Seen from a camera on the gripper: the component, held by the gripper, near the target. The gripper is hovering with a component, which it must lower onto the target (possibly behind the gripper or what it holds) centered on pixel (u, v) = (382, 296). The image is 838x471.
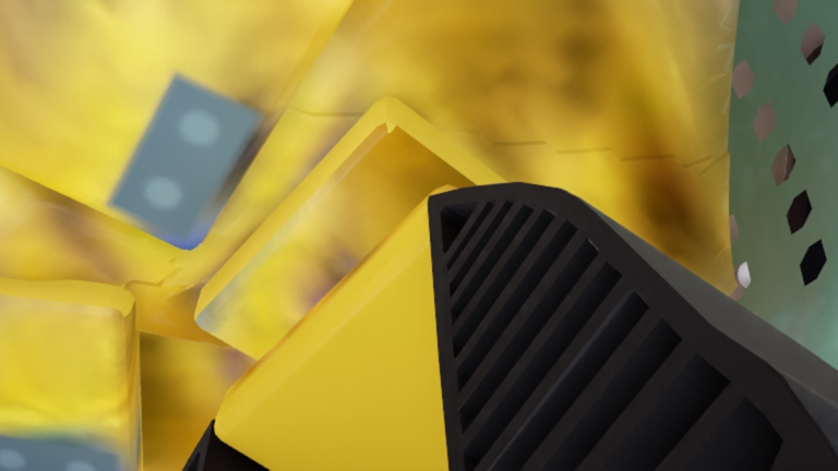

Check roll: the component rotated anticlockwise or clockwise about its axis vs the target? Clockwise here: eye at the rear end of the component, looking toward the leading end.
Anticlockwise
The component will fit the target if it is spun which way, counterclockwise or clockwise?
clockwise
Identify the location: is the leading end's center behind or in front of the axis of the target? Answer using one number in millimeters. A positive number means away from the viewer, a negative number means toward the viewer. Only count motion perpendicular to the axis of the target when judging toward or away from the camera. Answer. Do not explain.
-3.5
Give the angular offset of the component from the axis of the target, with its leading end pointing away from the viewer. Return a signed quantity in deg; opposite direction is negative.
0
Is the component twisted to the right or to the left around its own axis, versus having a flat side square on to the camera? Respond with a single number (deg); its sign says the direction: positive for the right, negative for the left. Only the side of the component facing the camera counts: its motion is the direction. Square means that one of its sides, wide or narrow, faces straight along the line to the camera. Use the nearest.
33
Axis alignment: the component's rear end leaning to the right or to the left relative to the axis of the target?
Left
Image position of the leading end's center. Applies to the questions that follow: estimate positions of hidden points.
x=442, y=374
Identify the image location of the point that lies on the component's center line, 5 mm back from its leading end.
x=436, y=408
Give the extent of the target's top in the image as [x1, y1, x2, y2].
[185, 113, 588, 436]
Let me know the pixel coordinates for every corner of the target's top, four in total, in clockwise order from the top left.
x=384, y=113, x=588, y=266, x=380, y=436, x=185, y=325
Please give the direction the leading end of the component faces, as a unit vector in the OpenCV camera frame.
[0.13, -0.58, 0.81]
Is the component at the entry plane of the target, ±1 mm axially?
No
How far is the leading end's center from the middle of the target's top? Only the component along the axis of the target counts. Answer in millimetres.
17.2 mm
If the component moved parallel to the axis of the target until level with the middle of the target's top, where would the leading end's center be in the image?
x=439, y=275
